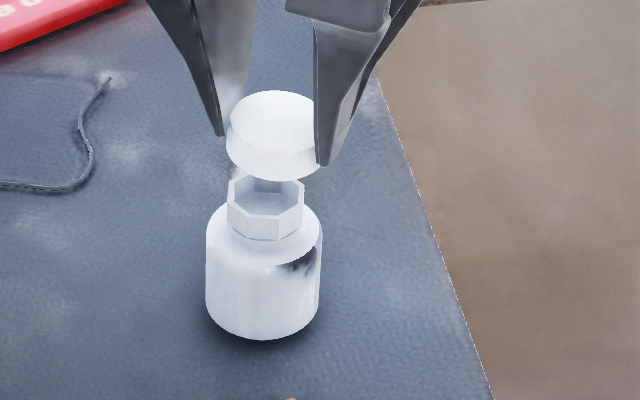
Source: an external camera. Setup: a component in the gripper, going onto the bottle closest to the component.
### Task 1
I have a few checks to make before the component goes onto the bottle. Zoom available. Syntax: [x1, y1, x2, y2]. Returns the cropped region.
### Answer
[200, 80, 360, 240]
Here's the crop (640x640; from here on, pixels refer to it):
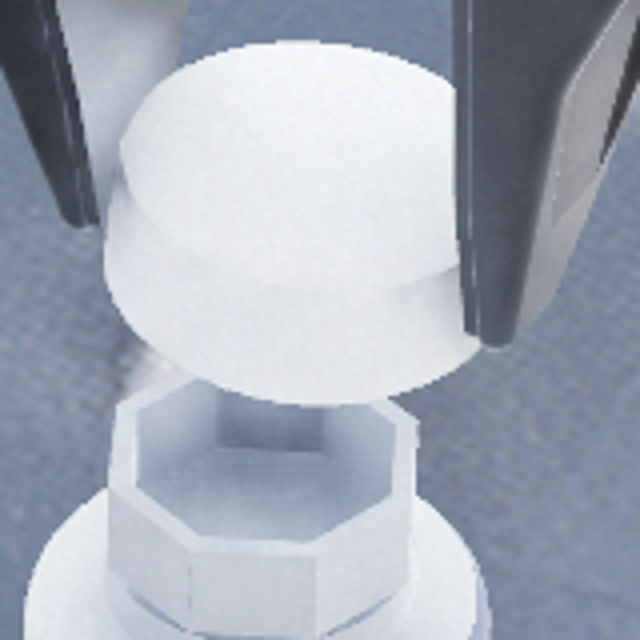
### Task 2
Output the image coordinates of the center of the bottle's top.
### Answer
(262, 452)
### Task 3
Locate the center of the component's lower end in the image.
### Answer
(303, 288)
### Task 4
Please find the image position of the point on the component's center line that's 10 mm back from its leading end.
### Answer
(316, 173)
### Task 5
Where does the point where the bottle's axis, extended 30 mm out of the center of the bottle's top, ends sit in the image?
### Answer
(271, 106)
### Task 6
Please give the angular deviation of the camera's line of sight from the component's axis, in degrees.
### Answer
51
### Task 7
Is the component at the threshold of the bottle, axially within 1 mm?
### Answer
no
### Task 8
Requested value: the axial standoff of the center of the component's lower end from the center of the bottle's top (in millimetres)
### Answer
10.7
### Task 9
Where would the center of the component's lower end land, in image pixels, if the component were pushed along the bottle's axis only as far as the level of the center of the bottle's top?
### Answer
(300, 409)
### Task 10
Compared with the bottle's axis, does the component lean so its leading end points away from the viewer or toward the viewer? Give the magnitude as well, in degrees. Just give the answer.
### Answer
1° toward
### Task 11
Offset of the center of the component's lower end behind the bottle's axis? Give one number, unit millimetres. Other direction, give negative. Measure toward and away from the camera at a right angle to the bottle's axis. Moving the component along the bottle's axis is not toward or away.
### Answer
4.6
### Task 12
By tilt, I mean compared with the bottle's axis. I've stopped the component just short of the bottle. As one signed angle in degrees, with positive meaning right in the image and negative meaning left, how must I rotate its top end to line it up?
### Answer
-4°
